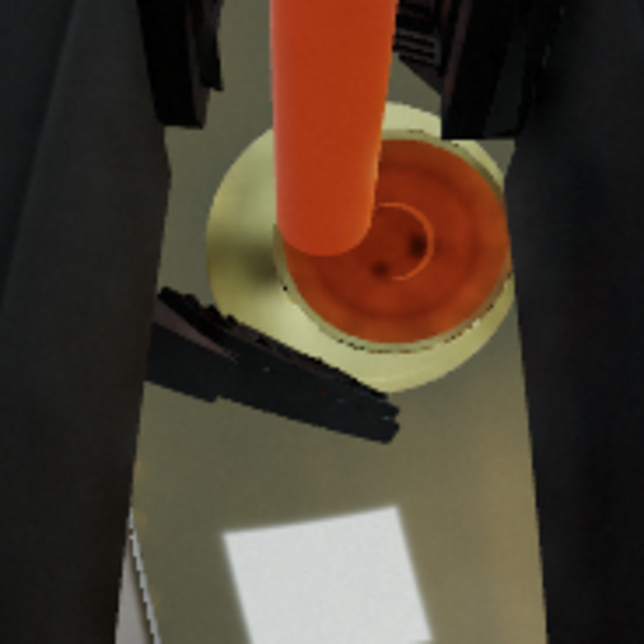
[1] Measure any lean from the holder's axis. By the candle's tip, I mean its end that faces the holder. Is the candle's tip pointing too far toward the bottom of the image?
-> Yes

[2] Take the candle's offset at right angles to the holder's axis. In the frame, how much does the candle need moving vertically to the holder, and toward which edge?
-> 2.5 mm, toward the bottom edge

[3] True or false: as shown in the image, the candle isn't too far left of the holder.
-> False
